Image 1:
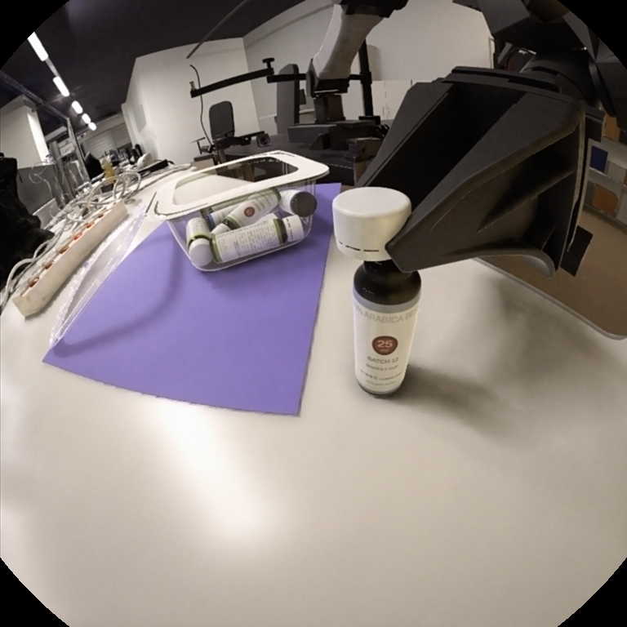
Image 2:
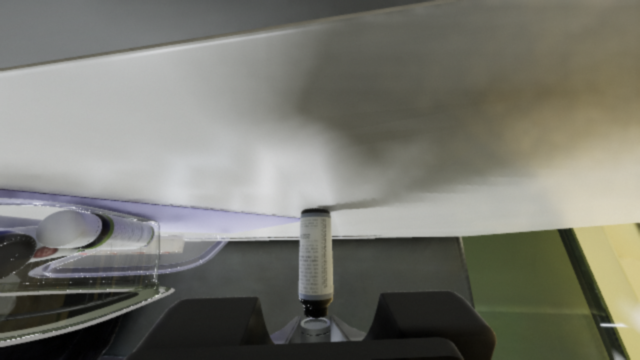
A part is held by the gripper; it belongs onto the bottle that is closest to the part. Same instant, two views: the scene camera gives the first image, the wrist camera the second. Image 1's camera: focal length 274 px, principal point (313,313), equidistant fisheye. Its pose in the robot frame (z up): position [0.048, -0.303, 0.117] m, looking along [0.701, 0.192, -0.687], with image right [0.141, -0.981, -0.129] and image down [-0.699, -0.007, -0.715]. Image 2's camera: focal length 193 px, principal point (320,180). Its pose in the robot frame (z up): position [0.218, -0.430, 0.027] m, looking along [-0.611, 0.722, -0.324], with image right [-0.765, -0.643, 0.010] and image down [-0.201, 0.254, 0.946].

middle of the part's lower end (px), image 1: (372,241)
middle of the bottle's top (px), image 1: (388,255)
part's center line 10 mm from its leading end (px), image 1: (371,210)
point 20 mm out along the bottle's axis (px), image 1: (389,195)
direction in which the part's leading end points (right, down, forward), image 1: [0.14, 0.71, 0.69]
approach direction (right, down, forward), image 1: [0.13, 0.72, 0.69]
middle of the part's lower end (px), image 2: (315,322)
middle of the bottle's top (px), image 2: (316,313)
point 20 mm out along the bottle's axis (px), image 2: (316,350)
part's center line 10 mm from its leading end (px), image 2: (315,340)
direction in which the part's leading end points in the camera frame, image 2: [-0.01, -0.95, 0.31]
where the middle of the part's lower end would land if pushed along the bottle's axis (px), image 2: (315,310)
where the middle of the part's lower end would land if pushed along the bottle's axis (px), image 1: (372,261)

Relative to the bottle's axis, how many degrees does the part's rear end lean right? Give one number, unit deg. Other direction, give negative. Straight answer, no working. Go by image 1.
0

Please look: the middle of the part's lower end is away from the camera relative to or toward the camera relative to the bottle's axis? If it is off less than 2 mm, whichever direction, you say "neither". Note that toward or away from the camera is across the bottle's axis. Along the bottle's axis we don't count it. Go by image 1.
toward

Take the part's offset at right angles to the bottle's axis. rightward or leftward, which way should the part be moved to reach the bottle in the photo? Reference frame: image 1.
rightward

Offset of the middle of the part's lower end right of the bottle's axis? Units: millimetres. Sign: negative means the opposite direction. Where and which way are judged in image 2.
0
